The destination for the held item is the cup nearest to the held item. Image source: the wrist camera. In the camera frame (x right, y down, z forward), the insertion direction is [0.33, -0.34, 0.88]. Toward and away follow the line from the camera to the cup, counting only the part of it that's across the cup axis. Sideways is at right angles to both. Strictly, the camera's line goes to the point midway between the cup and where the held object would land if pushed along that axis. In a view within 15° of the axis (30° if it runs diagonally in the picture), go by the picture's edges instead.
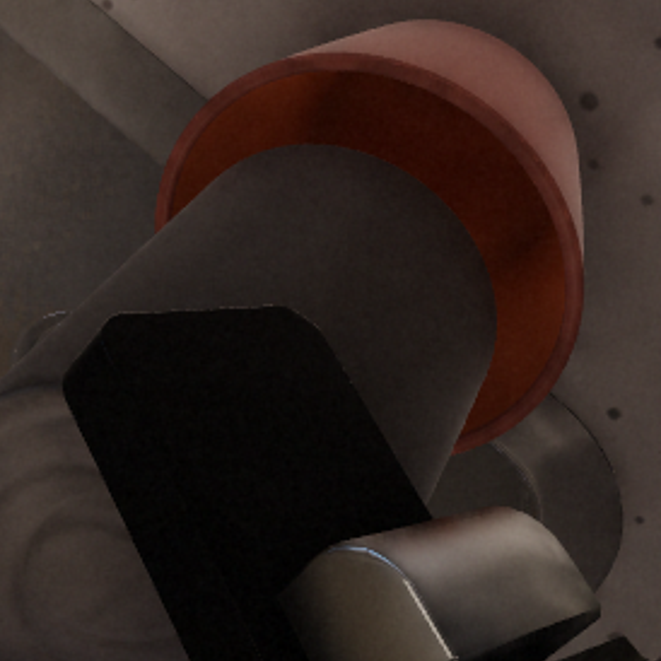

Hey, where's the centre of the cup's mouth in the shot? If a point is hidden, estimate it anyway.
(357, 270)
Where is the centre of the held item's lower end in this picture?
(333, 298)
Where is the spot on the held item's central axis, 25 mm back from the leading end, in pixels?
(260, 399)
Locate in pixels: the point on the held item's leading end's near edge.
(418, 176)
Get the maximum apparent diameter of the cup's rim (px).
416
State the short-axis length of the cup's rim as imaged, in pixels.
352
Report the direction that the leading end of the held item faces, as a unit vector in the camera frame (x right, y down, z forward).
[0.33, -0.34, 0.88]
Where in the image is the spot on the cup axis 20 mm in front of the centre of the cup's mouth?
(305, 344)
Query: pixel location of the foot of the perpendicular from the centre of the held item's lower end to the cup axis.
(347, 283)
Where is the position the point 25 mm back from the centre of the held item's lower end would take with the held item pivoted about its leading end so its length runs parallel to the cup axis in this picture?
(261, 400)
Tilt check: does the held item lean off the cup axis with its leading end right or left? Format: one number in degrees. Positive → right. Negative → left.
0
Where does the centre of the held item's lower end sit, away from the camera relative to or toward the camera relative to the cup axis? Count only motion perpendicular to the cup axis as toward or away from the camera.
Away
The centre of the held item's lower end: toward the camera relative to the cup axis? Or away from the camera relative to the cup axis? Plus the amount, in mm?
3.2 mm away
